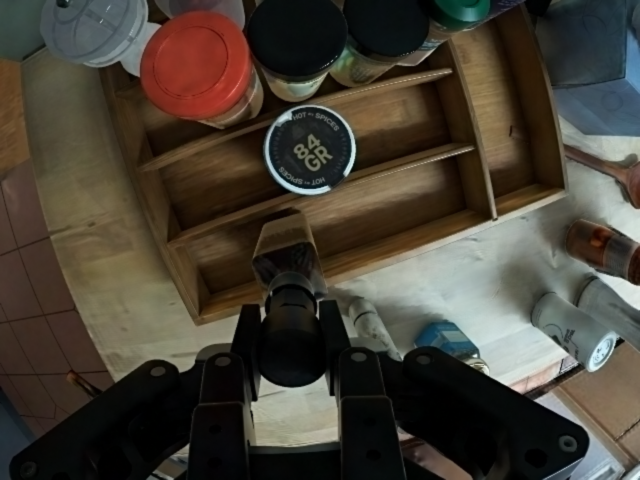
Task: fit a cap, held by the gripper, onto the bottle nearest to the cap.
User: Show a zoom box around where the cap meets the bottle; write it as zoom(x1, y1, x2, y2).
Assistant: zoom(260, 280, 360, 380)
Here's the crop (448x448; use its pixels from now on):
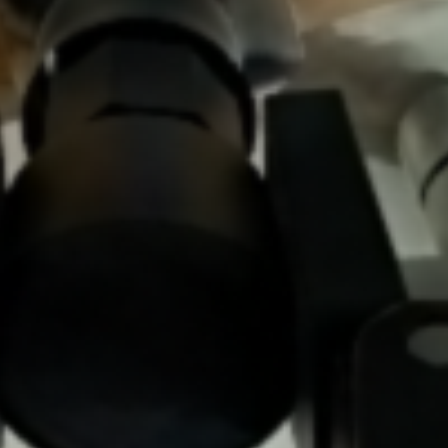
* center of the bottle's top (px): [141, 198]
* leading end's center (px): [139, 236]
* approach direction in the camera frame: [-0.09, -0.27, 0.96]
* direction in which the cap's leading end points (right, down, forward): [-0.09, -0.27, 0.96]
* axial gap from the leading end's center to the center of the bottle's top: 10 mm
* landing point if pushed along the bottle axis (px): [138, 184]
